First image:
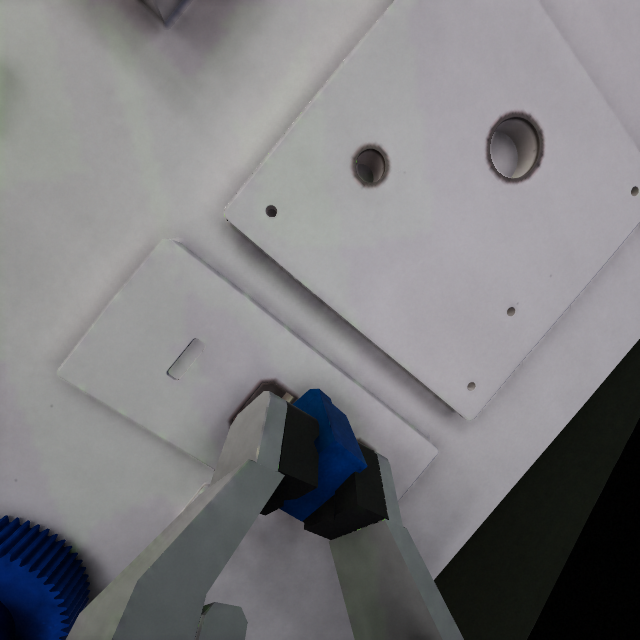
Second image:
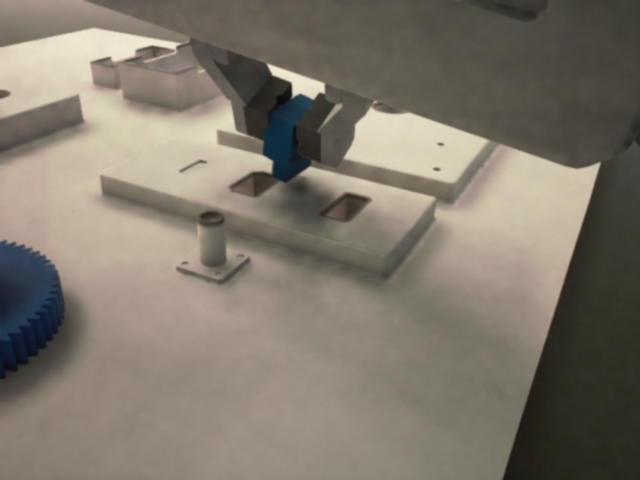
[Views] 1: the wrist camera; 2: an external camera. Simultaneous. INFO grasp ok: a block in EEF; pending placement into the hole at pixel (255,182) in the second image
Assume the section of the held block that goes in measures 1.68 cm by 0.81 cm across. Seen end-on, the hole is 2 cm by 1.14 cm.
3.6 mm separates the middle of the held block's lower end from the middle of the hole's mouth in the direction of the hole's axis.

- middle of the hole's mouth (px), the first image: (261, 411)
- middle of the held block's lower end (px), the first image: (303, 408)
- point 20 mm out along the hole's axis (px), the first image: (255, 450)
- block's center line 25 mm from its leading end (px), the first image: (317, 479)
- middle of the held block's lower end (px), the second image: (289, 170)
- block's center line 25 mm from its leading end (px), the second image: (297, 110)
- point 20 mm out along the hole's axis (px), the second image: (255, 131)
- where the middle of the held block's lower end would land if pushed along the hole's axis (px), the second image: (289, 179)
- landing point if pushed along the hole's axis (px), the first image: (302, 403)
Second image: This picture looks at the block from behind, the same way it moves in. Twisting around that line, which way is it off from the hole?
Clockwise.
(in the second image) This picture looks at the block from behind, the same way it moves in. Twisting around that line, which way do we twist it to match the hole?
Counterclockwise.
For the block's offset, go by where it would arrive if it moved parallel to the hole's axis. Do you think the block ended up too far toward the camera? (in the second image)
No
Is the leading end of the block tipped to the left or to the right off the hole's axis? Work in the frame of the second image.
left
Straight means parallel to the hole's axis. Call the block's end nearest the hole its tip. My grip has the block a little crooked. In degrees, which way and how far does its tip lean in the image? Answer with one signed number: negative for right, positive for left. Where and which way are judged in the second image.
4°
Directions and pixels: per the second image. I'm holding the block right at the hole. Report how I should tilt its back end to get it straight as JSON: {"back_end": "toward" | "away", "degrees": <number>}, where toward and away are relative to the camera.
{"back_end": "away", "degrees": 10}
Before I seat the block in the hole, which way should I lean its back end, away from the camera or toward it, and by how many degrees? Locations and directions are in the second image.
Away from the camera, by 10 degrees.
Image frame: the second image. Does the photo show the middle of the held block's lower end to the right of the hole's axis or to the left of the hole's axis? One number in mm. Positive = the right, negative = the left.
+12.7
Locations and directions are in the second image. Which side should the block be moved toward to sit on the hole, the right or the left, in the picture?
left
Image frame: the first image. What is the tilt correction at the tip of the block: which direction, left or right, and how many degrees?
Right, 2°
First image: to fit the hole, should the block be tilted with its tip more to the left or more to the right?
right
